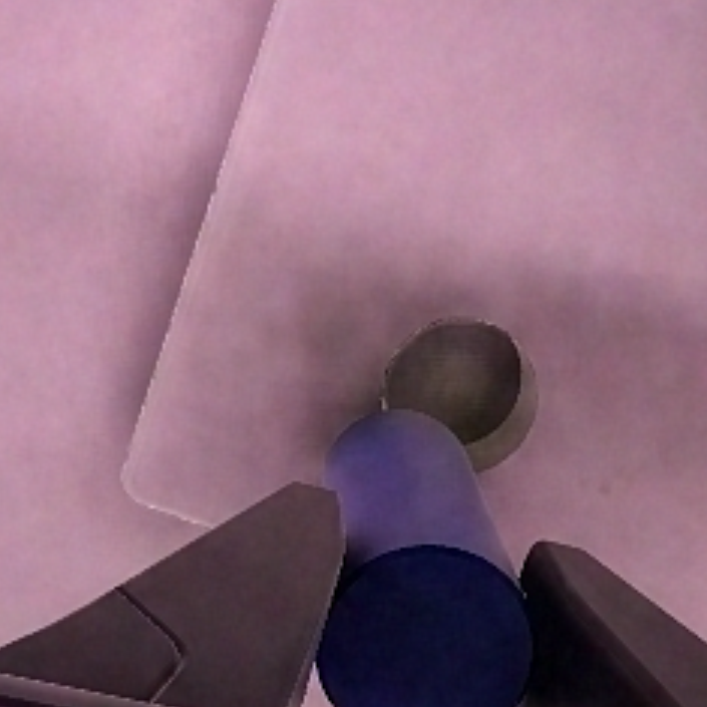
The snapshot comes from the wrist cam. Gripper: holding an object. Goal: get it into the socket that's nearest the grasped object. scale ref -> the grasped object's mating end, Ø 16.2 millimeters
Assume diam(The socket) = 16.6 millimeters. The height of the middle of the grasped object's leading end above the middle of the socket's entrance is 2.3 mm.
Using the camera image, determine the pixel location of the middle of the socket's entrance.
[460, 397]
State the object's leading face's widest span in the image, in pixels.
149 px
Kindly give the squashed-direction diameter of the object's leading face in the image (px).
144 px
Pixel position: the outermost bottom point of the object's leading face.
[398, 553]
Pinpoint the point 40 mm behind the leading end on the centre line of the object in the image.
[417, 605]
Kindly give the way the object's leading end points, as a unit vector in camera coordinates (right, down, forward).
[-0.07, -0.35, 0.94]
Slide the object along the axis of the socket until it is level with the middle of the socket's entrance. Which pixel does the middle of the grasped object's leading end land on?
[396, 477]
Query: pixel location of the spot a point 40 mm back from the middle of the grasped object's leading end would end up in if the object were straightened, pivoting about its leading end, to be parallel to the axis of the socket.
[415, 607]
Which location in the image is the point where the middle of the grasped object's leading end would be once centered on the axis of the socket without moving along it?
[462, 402]
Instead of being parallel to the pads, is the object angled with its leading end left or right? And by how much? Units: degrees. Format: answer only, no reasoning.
right, 2 degrees
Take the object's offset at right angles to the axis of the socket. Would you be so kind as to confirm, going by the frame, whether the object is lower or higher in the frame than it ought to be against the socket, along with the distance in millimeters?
Lower, 8.6 mm
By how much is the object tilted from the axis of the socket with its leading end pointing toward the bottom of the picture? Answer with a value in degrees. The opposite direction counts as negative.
0
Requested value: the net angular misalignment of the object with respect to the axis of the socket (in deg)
0 degrees
